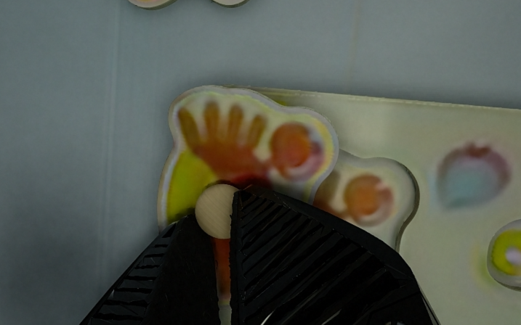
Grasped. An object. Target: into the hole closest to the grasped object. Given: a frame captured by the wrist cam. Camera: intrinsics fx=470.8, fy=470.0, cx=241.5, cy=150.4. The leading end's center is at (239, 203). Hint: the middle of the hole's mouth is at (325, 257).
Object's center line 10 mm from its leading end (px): (232, 215)
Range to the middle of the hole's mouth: 13.3 cm
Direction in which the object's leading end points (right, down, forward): [0.17, -0.18, 0.97]
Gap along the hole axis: 5.4 mm
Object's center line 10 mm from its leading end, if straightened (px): (234, 211)
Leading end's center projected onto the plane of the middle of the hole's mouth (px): (241, 199)

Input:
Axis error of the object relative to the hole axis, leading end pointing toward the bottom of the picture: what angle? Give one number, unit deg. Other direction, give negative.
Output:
-5.1

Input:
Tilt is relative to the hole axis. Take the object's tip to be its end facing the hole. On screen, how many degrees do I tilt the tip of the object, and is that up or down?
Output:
5.1°, down

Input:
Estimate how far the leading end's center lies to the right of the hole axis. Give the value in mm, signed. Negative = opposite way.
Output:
-22.9

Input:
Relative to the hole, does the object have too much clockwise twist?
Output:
Yes.

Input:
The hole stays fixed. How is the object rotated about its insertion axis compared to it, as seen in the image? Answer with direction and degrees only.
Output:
clockwise 4.9 degrees

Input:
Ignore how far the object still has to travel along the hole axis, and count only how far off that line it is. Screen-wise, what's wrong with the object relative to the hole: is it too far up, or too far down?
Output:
It's too far up on the screen.

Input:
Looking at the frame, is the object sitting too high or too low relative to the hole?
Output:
Too high
